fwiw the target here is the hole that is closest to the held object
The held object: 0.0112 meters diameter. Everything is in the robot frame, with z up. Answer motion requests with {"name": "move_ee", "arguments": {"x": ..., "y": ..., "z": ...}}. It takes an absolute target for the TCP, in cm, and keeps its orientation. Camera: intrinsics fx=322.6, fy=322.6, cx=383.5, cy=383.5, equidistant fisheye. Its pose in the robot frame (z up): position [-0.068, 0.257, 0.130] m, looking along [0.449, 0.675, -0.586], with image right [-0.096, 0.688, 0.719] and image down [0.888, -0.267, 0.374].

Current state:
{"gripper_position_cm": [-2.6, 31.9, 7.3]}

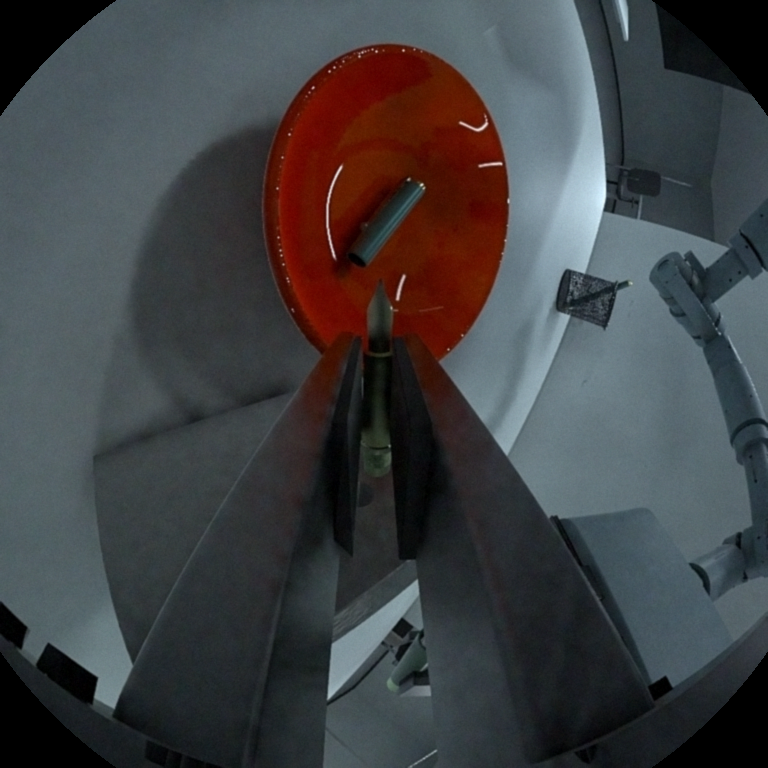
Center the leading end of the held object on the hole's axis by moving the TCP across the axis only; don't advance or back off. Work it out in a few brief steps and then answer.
Now at [-2.6, 31.9, 7.3]
Move by [0.0, -0.8, -0.1]
x: -2.6 + 0.0 = -2.6
y: 31.9 - 0.8 = 31.1
z: 7.3 - 0.1 = 7.2
So: {"name": "move_ee", "arguments": {"x": -2.6, "y": 31.1, "z": 7.2}}
